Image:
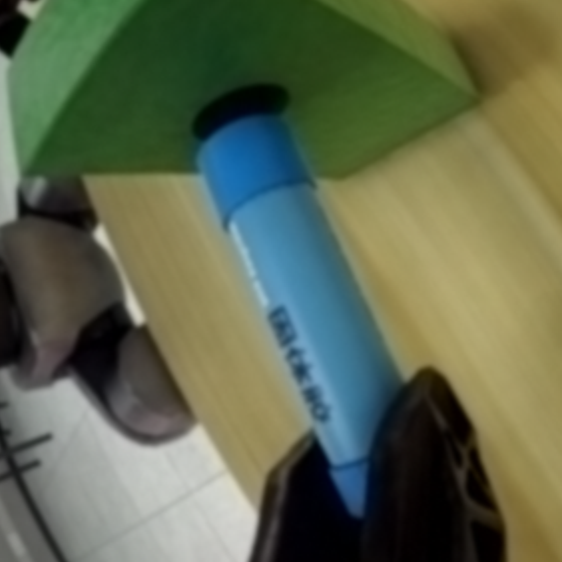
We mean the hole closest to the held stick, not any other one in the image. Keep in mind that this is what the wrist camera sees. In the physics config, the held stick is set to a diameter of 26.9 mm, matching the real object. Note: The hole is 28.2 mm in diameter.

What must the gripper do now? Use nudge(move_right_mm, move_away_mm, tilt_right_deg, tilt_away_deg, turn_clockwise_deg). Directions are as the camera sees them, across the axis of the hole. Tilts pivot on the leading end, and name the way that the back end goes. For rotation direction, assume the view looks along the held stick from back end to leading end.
nudge(2.3, -3.1, -2, 6, 0)
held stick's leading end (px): (243,145)
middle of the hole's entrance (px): (241,114)
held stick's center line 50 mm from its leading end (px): (316,313)
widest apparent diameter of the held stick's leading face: 98 px
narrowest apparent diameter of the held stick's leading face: 48 px
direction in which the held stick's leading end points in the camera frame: [-0.42, -0.90, 0.11]
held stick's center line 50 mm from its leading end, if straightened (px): (309,319)
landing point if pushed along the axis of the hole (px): (235,122)
